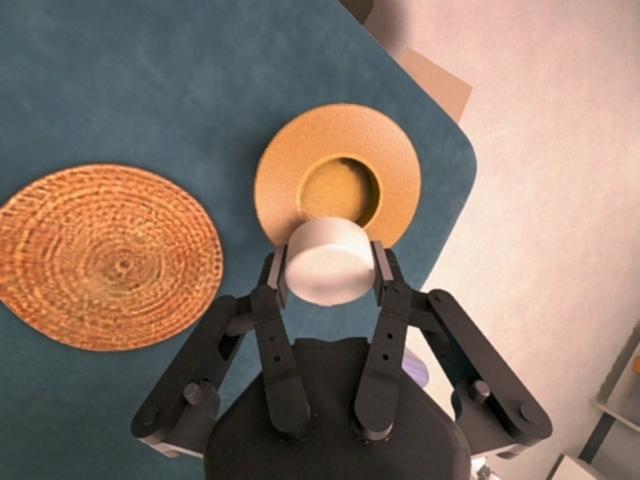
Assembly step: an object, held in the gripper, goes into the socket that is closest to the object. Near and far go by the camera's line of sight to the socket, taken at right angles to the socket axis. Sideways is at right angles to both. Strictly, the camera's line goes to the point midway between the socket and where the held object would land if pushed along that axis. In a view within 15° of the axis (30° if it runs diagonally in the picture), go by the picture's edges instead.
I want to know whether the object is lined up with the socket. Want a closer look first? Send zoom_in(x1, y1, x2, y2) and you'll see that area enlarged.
zoom_in(190, 110, 470, 390)
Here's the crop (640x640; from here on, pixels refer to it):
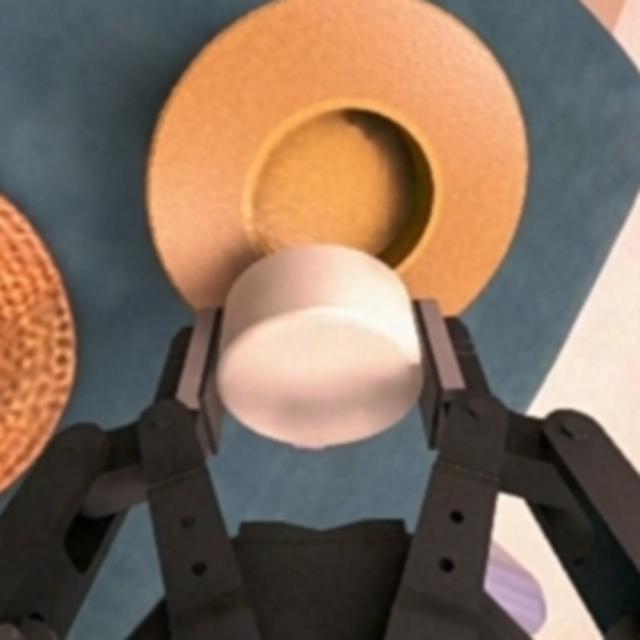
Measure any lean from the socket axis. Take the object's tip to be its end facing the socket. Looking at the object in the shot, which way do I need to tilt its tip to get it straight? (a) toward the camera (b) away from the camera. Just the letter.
b
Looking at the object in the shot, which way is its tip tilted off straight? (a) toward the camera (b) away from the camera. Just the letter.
a
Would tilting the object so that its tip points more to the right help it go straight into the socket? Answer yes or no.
no
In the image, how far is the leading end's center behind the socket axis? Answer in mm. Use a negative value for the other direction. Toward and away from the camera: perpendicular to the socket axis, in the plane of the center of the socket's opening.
22.0
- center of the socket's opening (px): (344, 205)
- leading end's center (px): (317, 317)
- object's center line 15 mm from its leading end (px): (318, 355)
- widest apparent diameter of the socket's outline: 189 px
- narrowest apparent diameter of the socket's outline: 174 px
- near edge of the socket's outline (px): (304, 119)
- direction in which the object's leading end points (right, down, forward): [0.01, -0.67, 0.75]
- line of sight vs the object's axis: 44 degrees
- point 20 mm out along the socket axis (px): (360, 227)
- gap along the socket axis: 14.6 mm
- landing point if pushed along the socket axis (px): (309, 296)
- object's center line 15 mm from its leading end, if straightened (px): (326, 343)
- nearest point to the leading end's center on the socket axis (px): (355, 220)
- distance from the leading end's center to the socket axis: 31.2 mm
